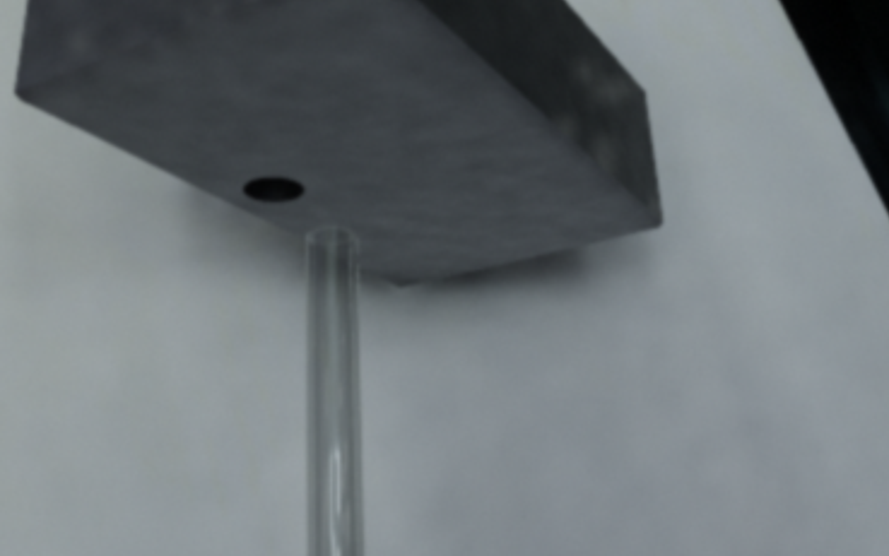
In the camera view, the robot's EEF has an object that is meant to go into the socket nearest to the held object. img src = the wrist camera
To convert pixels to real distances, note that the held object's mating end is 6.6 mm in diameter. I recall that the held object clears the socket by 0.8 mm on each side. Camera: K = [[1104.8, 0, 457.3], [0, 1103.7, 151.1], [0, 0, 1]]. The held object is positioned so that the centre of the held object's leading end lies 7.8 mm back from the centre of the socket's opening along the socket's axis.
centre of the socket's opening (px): [274, 189]
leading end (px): [331, 235]
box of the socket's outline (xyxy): [243, 177, 304, 201]
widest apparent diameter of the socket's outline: 62 px
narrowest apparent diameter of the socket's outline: 25 px
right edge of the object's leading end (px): [356, 235]
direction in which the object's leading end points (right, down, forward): [-0.06, -0.90, 0.43]

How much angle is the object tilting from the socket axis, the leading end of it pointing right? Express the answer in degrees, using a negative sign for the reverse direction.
-1

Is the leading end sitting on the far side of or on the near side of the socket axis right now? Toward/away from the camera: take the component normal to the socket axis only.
near side
